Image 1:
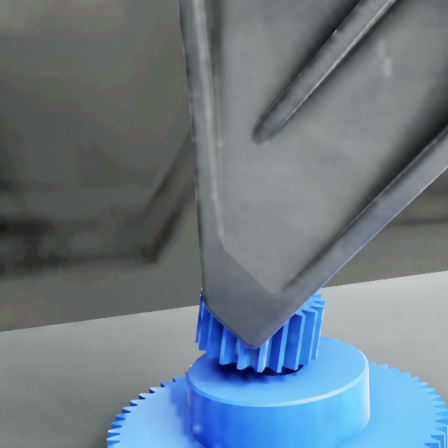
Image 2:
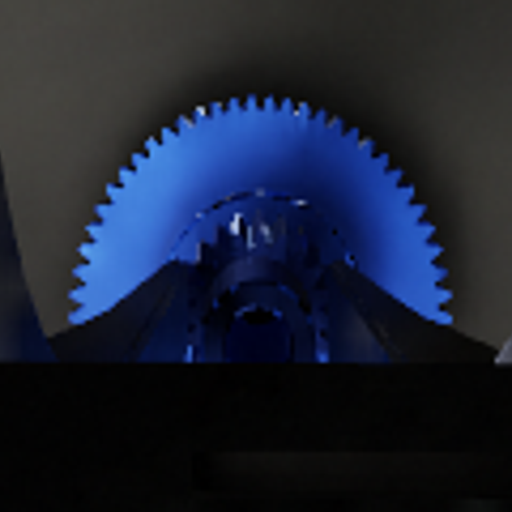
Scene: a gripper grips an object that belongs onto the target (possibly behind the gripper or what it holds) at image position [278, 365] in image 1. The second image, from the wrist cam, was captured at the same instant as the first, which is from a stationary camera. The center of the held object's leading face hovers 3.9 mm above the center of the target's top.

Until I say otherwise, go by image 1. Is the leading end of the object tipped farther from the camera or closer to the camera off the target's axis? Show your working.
If it were straight, the object would be seen about 69° from end-on
It's seen about 67° from end-on
Its tail end leans 69 - 67 = 2° closer to the camera, so its leading end points farther from the camera
Answer: farther
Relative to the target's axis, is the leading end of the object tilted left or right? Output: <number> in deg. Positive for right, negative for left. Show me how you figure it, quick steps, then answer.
Leading end at (257, 346)
10 mm back along its center line: (263, 295)
If it were straight, that would be at (254, 294)
The difference has a component of 9.6 px right
At about 5.55 px/mm, that's 9.6 / 5.55 = 1.7 mm
Its tail end leans asin(1.7 / 10) = 10° that way, so its leading end points left
Answer: -10
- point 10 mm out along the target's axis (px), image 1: (275, 314)
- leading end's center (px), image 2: (256, 293)
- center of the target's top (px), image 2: (260, 317)
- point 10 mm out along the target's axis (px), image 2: (260, 328)
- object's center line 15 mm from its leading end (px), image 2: (257, 331)
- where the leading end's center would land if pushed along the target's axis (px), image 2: (256, 289)
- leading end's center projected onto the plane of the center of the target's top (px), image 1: (258, 366)
